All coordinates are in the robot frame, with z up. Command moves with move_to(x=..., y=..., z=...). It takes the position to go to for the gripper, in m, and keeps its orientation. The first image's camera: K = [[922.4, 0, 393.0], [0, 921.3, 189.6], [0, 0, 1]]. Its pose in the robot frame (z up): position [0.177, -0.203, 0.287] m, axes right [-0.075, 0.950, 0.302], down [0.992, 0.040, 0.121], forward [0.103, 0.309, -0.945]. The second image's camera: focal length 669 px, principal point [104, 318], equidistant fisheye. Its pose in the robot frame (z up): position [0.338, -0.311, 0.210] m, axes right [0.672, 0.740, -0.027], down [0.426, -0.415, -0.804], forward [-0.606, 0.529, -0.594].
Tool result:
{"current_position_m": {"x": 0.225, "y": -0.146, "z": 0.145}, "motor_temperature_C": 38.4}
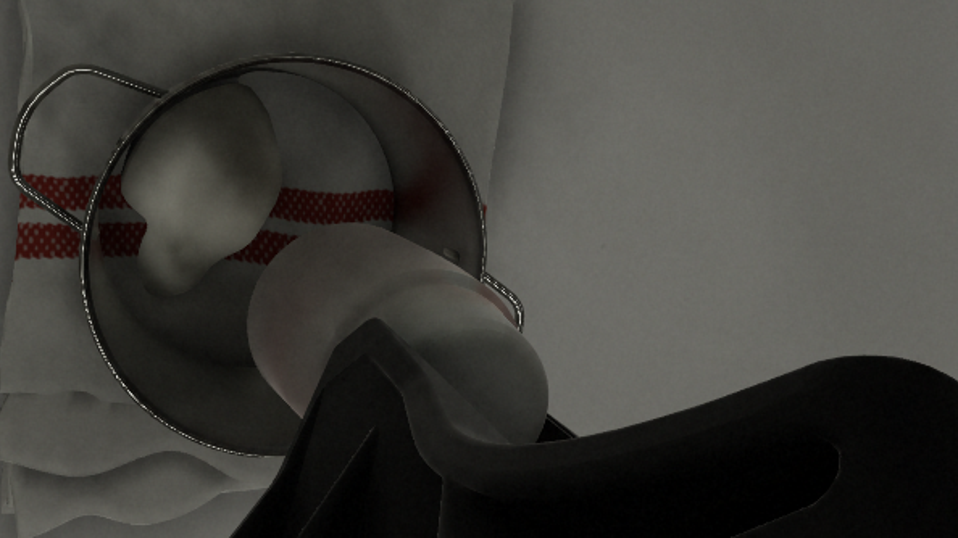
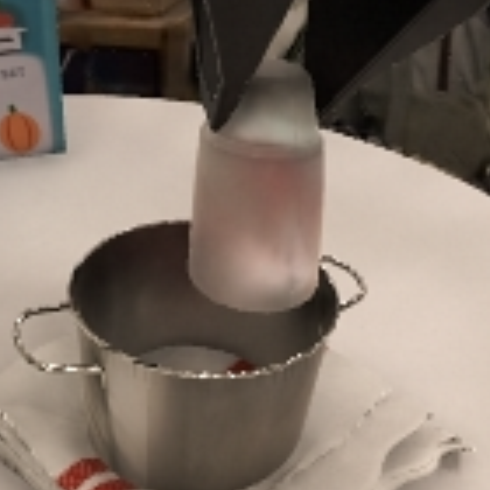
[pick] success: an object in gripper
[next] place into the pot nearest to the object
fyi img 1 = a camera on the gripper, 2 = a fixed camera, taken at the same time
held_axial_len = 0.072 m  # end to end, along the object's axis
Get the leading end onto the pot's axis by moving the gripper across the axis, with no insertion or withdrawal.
move_to(x=0.213, y=-0.157, z=0.145)
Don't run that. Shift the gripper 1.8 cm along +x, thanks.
move_to(x=0.243, y=-0.146, z=0.145)
